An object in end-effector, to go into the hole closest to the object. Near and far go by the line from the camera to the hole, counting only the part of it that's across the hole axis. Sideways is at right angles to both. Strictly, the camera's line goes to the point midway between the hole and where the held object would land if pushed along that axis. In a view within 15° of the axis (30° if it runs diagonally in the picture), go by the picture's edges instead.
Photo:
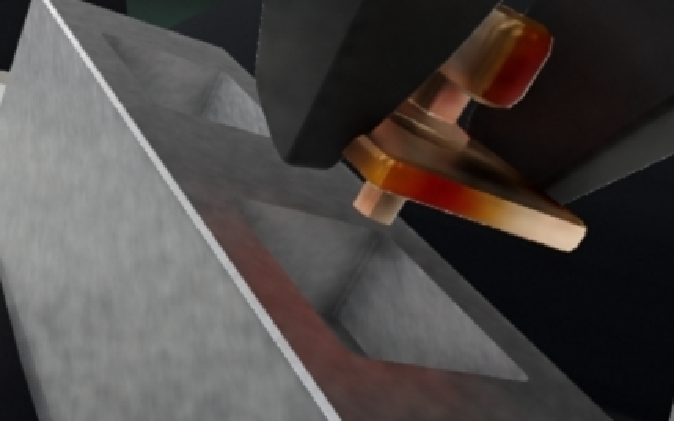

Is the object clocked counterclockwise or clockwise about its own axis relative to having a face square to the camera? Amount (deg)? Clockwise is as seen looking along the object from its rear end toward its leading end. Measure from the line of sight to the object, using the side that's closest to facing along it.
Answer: counterclockwise, 35°
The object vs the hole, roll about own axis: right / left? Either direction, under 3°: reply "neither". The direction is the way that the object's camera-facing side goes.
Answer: left
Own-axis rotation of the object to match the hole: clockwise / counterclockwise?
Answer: counterclockwise
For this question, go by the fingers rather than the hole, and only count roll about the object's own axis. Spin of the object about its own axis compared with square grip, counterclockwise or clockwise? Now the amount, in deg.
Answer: clockwise, 6°
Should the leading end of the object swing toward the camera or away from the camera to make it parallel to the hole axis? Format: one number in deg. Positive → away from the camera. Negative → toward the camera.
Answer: +1
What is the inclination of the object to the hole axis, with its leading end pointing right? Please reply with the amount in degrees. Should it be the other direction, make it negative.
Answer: 0
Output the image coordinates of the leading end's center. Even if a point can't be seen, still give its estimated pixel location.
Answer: [372, 213]
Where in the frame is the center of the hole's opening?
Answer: [370, 282]
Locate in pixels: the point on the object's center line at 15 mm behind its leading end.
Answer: [467, 50]
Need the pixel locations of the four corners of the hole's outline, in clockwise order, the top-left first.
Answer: [224, 193], [384, 231], [534, 382], [349, 355]
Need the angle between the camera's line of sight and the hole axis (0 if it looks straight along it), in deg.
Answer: 71°
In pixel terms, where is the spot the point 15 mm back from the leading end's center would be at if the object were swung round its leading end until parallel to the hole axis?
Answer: [466, 50]
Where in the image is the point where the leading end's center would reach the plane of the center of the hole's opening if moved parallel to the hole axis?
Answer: [338, 272]
